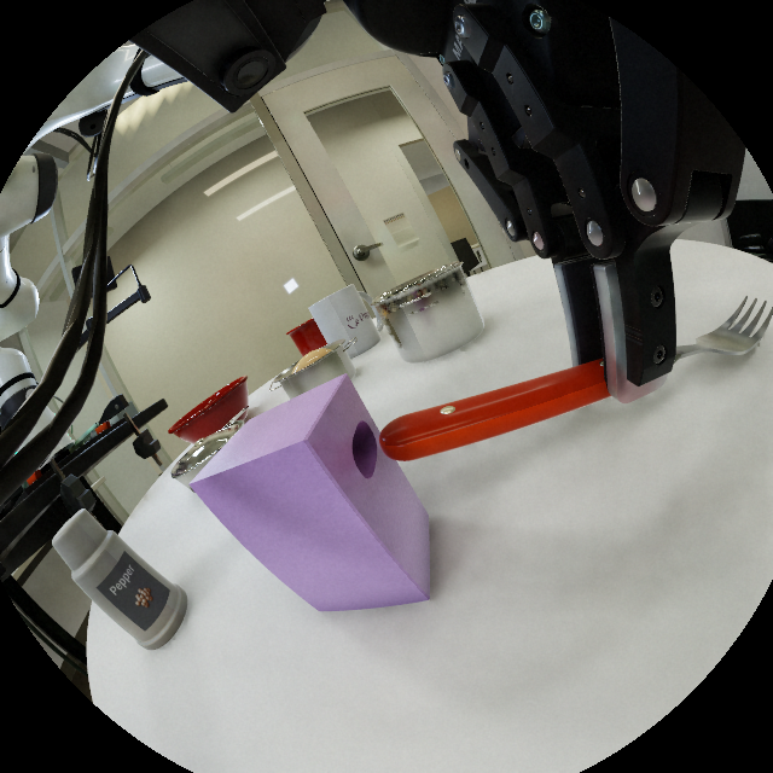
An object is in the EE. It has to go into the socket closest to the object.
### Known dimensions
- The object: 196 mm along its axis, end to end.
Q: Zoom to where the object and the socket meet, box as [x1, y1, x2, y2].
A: [250, 290, 600, 640]
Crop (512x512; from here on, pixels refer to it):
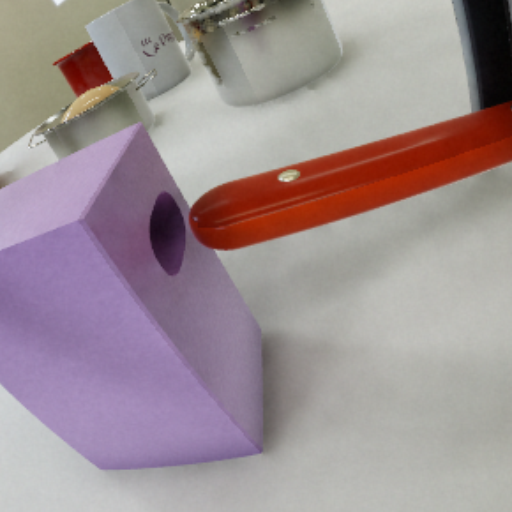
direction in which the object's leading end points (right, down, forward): [-0.96, 0.25, 0.12]
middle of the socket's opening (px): (169,231)
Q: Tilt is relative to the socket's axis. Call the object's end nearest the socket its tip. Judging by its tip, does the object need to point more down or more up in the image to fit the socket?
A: down
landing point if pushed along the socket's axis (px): (179,228)
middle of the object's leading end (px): (190,224)
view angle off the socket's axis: 68.0°
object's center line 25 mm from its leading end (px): (320,191)
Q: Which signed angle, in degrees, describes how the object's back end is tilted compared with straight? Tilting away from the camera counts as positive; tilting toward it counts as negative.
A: +8.3°
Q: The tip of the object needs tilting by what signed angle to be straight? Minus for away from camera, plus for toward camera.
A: -8.3°
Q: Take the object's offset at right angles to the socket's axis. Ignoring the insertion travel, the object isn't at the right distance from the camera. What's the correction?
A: Bring it closer to the camera.
